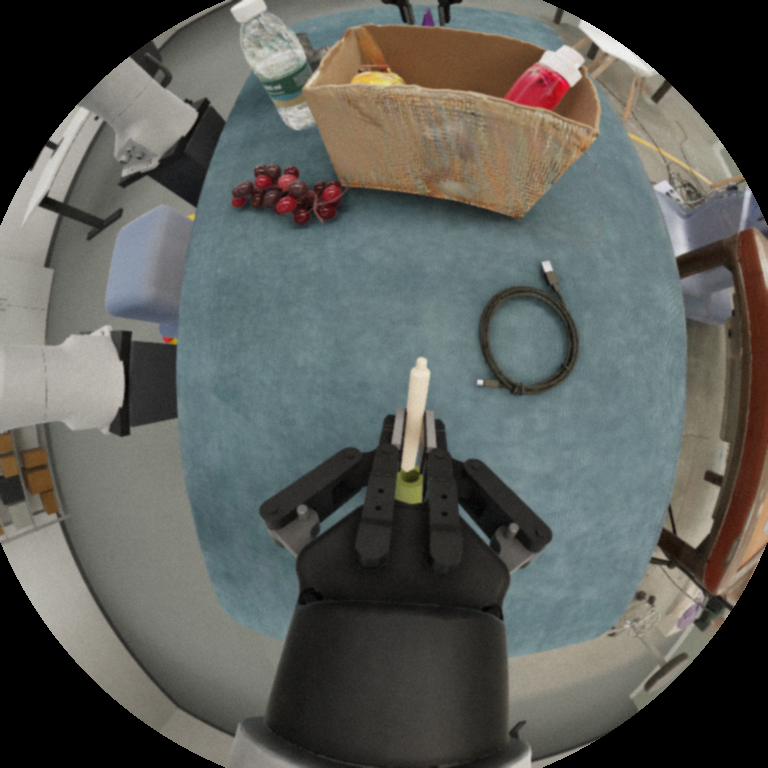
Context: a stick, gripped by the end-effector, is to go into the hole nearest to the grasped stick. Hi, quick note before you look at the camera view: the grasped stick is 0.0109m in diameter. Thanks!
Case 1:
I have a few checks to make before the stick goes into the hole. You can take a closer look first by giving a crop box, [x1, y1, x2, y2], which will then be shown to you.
[360, 400, 460, 500]
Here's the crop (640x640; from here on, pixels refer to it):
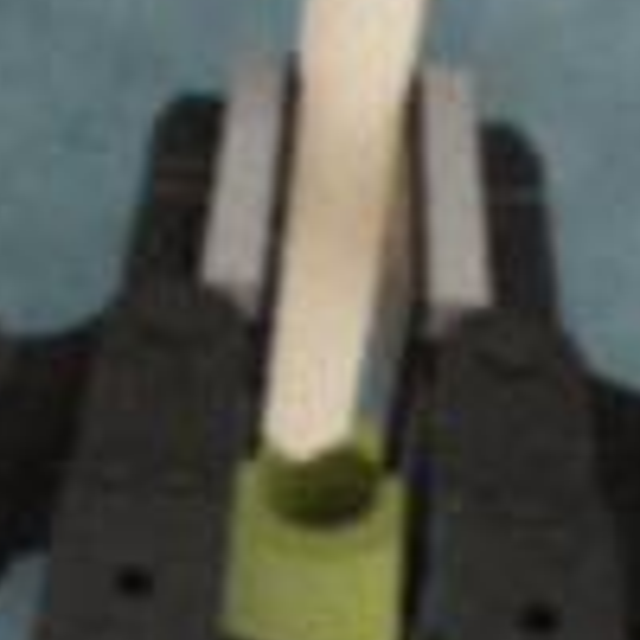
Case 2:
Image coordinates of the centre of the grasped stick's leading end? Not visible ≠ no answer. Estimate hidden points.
x=298, y=449
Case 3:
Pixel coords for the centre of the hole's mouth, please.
x=321, y=484
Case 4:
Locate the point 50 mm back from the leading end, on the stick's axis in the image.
x=342, y=156
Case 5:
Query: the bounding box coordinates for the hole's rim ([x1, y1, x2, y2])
[259, 439, 383, 530]
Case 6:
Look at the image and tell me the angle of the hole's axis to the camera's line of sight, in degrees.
42 deg
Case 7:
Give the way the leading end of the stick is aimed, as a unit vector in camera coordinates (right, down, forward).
[-0.03, 0.80, 0.60]
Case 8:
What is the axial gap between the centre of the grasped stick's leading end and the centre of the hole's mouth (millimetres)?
9.8 mm
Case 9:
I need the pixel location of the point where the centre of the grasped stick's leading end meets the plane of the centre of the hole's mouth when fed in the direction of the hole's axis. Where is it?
x=297, y=503
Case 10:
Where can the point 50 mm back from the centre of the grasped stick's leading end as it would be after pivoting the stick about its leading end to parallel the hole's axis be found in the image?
x=306, y=117
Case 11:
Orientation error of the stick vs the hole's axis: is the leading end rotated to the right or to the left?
Left
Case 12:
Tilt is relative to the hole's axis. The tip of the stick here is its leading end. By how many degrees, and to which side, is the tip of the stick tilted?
4° to the left
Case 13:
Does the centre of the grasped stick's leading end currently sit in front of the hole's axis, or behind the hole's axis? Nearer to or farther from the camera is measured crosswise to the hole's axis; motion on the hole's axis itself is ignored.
In front
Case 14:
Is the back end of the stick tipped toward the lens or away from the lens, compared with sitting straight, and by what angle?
Toward the lens, 7°
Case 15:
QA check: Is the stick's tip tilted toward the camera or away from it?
The tip is tilted 7° away from the camera.
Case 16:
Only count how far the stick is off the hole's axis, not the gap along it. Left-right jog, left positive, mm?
-2.9 mm
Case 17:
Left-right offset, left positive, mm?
2.9 mm
